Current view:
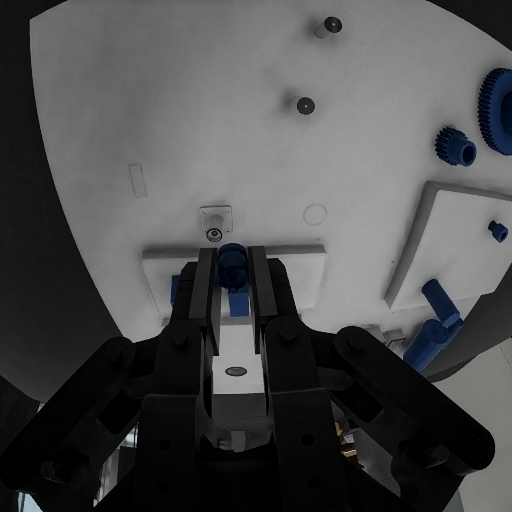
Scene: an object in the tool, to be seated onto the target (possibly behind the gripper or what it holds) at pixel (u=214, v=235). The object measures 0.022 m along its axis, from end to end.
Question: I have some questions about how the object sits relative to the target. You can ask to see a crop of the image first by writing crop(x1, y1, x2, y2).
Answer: crop(170, 180, 290, 300)
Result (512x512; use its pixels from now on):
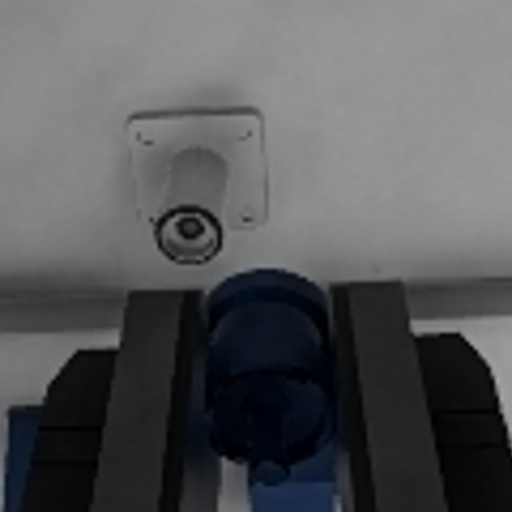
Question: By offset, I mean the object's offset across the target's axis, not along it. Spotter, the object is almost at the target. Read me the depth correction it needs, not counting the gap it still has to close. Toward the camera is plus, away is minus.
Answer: -4 mm
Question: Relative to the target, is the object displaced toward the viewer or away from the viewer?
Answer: Toward the viewer
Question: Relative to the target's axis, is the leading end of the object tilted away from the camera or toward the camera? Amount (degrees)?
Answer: 1° away
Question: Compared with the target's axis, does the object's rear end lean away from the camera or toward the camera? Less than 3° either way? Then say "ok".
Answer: ok
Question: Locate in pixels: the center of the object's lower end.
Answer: [266, 323]
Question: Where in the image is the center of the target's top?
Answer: [189, 237]
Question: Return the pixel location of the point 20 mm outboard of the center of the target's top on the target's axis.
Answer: [175, 339]
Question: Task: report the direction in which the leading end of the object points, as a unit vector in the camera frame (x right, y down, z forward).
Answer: [-0.07, -0.60, 0.80]
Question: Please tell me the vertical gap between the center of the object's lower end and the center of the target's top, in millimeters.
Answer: 21
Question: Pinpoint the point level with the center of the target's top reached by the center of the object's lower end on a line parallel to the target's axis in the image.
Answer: [269, 215]
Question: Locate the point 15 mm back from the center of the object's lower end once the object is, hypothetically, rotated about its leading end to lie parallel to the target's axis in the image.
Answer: [264, 421]
